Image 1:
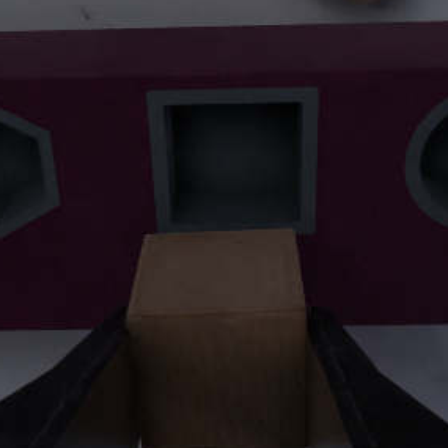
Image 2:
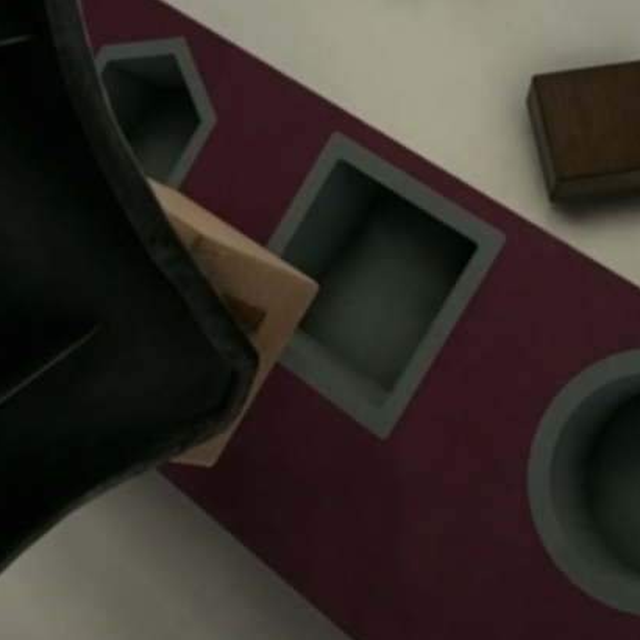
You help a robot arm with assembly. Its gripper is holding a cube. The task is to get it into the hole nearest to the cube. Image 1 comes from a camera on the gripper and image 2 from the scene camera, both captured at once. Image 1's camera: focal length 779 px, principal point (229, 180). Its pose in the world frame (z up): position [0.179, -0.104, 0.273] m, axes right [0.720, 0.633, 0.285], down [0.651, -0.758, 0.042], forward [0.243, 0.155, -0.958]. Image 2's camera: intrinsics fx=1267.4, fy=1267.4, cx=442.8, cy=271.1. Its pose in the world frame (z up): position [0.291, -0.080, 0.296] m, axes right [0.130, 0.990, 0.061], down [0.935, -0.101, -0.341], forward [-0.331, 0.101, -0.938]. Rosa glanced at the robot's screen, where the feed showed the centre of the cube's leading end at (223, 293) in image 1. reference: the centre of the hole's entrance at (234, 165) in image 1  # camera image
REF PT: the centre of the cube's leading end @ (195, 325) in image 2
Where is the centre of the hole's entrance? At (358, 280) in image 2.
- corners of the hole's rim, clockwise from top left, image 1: (162, 105), (302, 102), (300, 222), (171, 224)
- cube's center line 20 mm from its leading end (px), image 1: (221, 351)
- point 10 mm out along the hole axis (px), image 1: (233, 185)
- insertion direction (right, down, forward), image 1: [0.01, -0.45, 0.89]
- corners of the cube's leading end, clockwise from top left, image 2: (178, 191), (322, 286), (213, 469), (77, 361)
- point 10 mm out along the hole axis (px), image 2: (328, 269)
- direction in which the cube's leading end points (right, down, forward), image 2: [0.40, 0.22, 0.89]
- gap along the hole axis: 29.6 mm
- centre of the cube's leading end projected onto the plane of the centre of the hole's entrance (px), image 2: (301, 350)
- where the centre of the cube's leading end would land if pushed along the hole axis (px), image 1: (225, 222)

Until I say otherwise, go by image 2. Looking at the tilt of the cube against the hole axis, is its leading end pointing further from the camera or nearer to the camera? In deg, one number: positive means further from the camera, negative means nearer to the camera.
1

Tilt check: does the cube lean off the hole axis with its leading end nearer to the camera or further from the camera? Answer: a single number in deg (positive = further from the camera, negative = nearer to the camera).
1

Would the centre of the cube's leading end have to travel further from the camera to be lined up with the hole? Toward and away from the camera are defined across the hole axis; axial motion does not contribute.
no

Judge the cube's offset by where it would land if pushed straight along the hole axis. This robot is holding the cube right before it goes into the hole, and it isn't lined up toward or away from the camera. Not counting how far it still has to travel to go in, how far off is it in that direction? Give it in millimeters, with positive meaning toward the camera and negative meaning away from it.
-6.6 mm

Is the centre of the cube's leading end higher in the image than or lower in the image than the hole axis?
lower

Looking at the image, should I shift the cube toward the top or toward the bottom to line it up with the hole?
Shift it toward the top of the image.

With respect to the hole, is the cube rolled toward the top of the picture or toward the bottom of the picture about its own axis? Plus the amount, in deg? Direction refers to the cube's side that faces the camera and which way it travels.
up, 1°

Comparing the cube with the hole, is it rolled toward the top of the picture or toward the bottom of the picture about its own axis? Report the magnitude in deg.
up, 1°
